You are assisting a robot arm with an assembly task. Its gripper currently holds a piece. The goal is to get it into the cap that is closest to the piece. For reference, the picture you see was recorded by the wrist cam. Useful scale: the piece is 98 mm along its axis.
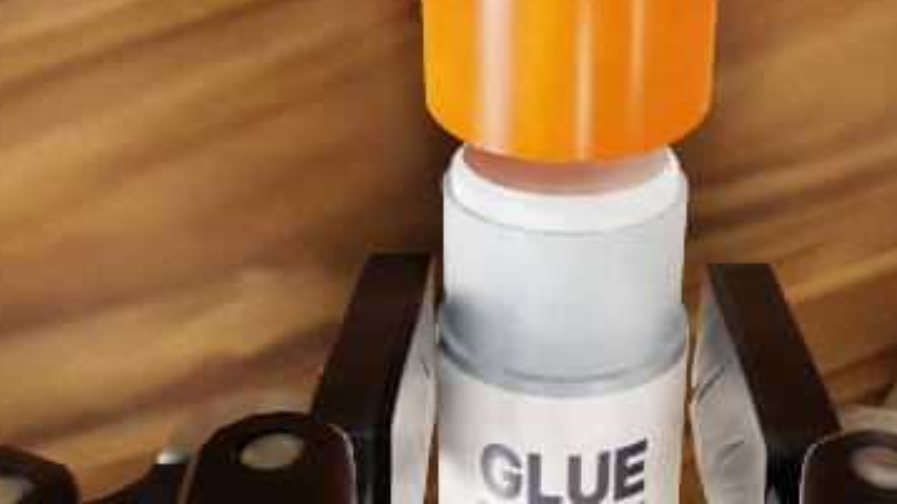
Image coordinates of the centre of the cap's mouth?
(568, 94)

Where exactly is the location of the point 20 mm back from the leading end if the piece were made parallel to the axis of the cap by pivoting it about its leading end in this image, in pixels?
(563, 315)

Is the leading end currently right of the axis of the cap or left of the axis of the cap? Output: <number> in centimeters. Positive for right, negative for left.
-0.02

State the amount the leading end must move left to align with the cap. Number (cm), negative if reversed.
-0.02

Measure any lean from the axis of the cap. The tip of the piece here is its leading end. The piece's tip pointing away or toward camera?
away

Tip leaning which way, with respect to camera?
Away from the camera.

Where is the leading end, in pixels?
(565, 150)

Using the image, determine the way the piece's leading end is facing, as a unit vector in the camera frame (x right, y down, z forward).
[0.00, -0.92, -0.38]

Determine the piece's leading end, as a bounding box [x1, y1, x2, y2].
[452, 109, 678, 199]

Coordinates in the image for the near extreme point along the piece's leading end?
(564, 199)

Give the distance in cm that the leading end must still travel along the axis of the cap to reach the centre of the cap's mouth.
0.62 cm
